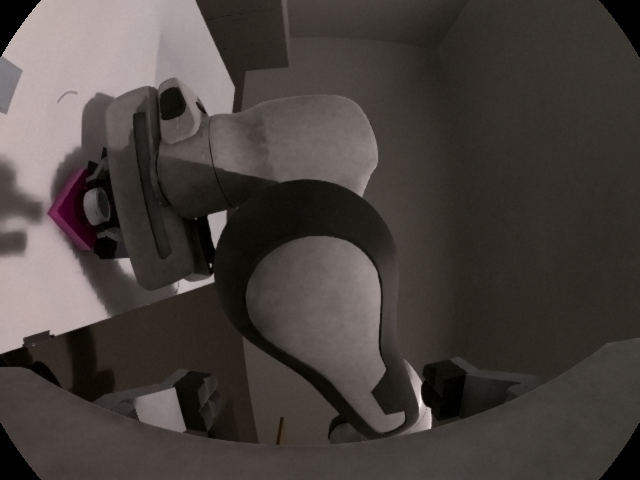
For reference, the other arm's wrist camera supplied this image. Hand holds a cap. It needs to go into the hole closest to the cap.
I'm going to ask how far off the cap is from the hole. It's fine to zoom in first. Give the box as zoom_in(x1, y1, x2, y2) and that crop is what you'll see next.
zoom_in(40, 180, 140, 280)
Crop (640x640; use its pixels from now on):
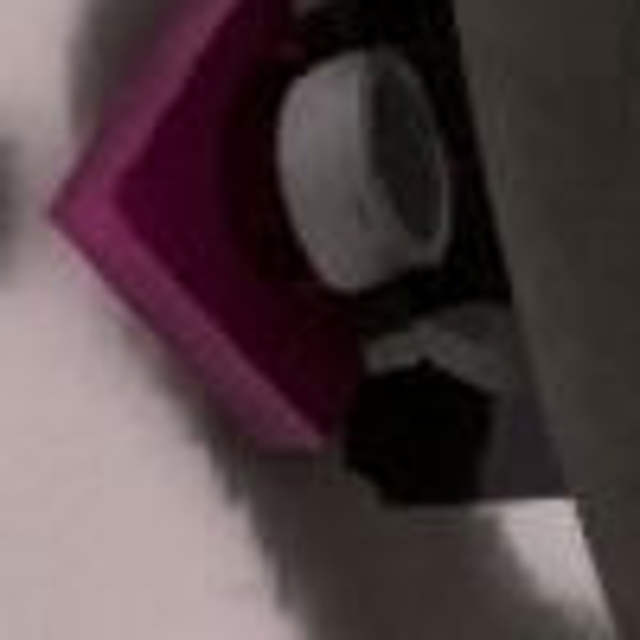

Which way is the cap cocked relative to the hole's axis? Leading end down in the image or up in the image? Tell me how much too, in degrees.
down, 9.2 deg

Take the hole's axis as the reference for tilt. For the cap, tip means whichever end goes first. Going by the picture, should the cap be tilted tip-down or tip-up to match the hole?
tip-up

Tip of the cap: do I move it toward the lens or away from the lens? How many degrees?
Away from the lens, 25.4°

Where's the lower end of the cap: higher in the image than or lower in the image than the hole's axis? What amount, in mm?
lower, 4 mm
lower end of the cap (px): (320, 186)
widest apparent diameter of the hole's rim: 244 px
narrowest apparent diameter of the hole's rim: 163 px
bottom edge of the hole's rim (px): (313, 288)
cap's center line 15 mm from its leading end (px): (389, 161)
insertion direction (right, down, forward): [-1.00, 0.03, -0.03]
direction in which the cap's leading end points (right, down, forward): [-0.87, 0.27, -0.41]
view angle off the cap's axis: 66.2 deg
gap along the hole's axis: 8 mm
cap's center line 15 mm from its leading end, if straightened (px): (371, 179)
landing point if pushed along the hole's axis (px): (295, 190)
